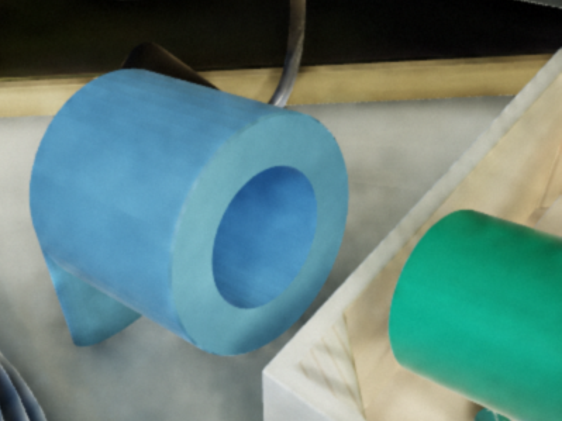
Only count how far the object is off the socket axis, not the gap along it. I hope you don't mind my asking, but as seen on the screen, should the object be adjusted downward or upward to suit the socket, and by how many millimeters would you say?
Downward, 3 mm

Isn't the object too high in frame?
Yes

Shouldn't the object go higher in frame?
No

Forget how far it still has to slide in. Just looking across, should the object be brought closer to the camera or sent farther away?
farther away

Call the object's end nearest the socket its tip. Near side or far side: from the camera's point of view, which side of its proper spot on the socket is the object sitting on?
Near side

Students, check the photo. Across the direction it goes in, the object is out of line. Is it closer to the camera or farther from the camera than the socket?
Closer
